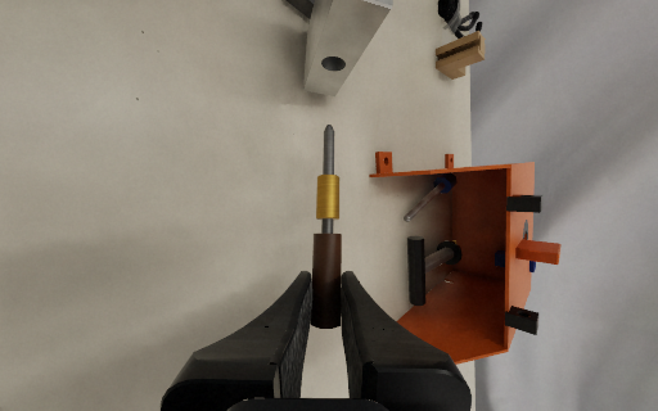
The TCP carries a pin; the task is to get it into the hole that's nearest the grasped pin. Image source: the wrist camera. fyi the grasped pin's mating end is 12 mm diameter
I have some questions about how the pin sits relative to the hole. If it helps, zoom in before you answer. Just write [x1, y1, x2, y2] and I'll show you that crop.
[240, 30, 430, 220]
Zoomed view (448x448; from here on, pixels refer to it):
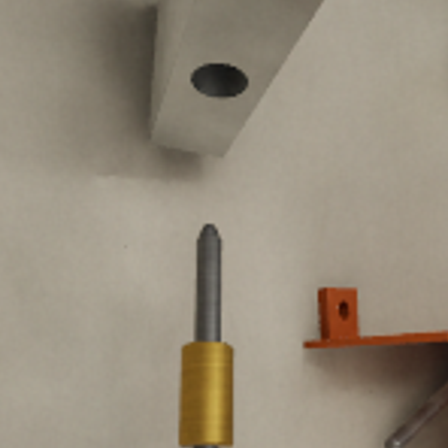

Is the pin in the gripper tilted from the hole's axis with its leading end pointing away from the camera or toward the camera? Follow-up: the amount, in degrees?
Away, 8 deg

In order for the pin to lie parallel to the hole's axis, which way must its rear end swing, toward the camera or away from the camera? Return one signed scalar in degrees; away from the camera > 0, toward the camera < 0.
8

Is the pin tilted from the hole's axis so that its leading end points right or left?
Left

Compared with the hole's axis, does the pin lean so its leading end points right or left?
Left

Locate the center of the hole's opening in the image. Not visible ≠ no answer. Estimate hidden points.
(219, 81)

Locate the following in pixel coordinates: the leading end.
(209, 226)

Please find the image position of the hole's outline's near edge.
(220, 63)

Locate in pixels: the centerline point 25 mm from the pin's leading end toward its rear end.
(207, 329)

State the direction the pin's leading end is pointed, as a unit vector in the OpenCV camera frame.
[0.02, -0.99, 0.16]

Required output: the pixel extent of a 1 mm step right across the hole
4.3

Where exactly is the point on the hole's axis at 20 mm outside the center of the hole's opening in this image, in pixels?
(213, 166)

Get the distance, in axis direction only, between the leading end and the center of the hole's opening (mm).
34.1 mm

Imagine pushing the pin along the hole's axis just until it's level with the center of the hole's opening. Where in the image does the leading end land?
(219, 81)
